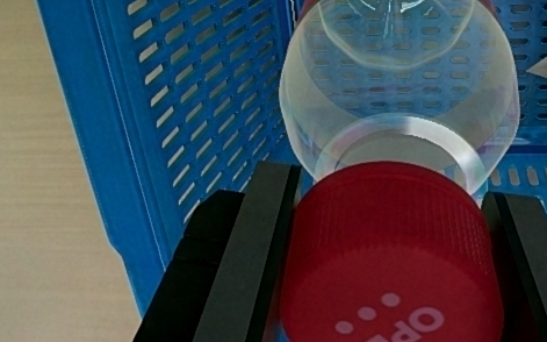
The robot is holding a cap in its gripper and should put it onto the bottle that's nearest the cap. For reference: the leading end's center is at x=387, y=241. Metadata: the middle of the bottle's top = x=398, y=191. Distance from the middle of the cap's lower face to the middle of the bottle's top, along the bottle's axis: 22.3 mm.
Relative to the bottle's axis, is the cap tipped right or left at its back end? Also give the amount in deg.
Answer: 1° right
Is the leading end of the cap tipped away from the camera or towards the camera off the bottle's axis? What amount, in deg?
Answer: 1° towards
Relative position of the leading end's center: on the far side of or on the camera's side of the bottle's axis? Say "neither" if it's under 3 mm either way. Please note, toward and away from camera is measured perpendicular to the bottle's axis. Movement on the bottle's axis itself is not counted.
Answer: camera's side
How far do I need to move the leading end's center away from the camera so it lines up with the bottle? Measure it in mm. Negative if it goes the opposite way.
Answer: +8
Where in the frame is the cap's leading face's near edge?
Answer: x=386, y=159
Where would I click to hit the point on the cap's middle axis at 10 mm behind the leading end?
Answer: x=388, y=295
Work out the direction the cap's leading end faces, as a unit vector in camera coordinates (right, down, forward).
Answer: [0.12, -0.42, 0.90]
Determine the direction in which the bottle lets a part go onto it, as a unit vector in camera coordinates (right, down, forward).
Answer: [0.13, -0.40, 0.91]
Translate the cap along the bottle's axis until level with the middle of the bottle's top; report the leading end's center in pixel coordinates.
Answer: x=387, y=155
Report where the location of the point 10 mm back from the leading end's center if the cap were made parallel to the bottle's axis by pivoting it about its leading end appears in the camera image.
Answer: x=387, y=294
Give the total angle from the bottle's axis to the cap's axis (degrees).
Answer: 1
